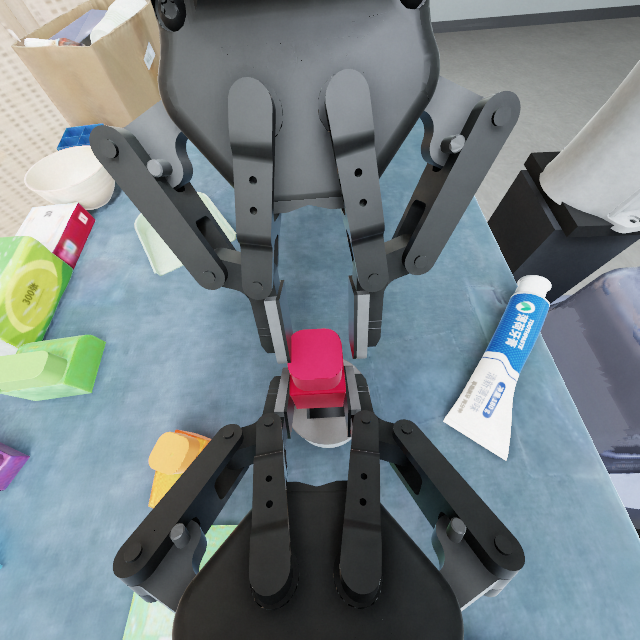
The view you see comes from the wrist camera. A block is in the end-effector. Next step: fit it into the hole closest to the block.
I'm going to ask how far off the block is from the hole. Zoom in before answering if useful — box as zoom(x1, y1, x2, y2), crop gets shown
zoom(250, 330, 360, 440)
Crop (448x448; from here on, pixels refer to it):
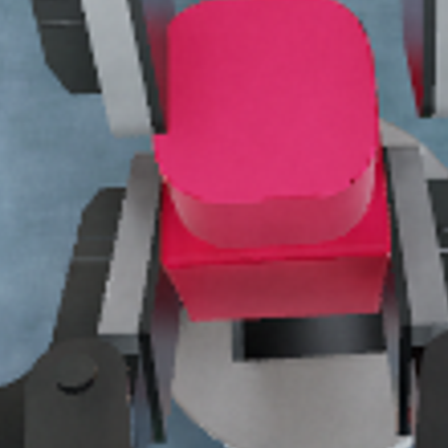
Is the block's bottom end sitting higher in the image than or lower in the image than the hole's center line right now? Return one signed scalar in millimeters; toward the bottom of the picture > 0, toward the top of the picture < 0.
+2
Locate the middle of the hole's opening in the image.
(310, 270)
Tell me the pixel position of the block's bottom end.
(281, 223)
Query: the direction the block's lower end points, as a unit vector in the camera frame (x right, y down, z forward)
[0.04, 0.50, 0.87]
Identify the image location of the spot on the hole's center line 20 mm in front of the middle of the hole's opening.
(308, 248)
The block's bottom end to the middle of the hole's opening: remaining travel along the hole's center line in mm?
Unclear from nearly end-on: about 45 to 70 mm. A look from the side would settle it.
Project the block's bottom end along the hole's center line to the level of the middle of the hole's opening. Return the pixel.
(292, 282)
